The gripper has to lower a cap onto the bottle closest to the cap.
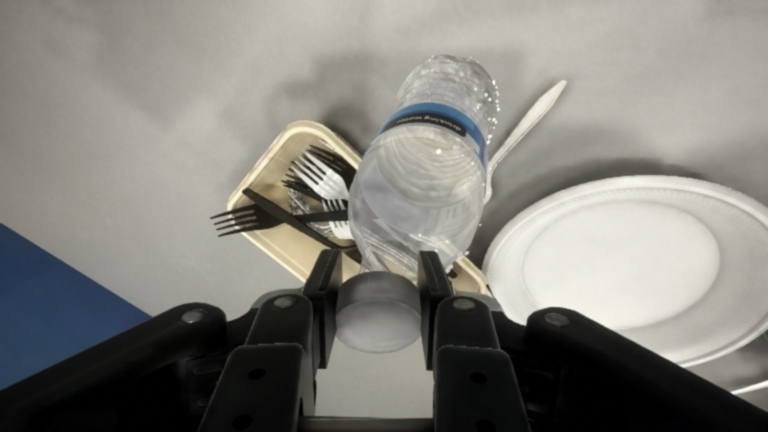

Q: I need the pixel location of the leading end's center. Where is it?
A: (378, 299)
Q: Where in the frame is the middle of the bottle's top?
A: (388, 283)
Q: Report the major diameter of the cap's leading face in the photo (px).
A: 86 px
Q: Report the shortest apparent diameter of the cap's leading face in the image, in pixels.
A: 56 px
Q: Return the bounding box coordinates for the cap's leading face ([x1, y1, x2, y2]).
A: [335, 269, 421, 325]
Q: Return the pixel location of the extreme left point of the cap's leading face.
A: (335, 293)
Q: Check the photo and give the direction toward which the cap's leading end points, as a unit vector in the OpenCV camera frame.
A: [-0.01, -0.62, 0.79]
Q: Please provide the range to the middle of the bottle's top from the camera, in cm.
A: 13.4 cm
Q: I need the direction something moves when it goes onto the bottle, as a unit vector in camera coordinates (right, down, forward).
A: [0.24, -0.58, 0.78]
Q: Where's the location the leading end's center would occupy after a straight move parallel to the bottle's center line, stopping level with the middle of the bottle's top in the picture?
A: (382, 285)
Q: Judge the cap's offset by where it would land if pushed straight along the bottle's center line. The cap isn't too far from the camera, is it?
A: Yes, it is.
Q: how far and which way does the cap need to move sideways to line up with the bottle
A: 1.5 mm right
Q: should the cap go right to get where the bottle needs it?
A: yes
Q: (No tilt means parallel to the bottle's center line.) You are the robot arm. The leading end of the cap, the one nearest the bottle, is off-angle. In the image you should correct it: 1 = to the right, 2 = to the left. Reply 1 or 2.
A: 1
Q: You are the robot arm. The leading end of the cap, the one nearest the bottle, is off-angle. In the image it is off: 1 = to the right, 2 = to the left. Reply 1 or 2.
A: 2
